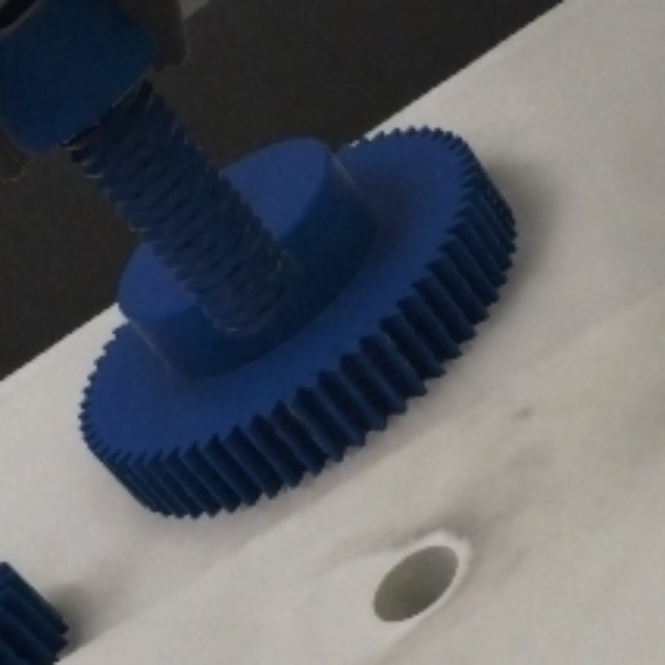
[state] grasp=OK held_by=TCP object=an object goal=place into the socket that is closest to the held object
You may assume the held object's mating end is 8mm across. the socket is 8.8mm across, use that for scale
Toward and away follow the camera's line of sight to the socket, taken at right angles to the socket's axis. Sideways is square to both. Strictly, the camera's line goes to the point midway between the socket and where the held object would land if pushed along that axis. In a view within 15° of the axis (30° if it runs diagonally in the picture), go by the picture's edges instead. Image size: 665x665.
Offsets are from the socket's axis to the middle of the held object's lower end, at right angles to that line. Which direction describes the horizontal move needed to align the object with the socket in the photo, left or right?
Left
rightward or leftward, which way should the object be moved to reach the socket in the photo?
leftward
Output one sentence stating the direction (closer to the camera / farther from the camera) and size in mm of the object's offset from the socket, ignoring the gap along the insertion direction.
The object is 5.2 mm closer to the camera.
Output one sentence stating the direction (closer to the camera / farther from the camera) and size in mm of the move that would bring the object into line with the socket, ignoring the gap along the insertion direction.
Move it 5.2 mm farther from the camera.
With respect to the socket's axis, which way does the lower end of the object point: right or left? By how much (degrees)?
1° right
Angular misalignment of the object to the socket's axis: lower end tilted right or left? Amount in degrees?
1° right
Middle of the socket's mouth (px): (414, 582)
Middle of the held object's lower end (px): (263, 303)
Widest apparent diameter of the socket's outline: 99 px
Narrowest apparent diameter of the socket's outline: 53 px
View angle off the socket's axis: 58°
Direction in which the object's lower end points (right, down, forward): [0.54, 0.63, 0.55]
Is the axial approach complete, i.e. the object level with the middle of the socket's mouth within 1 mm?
No
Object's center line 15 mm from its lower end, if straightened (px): (141, 150)
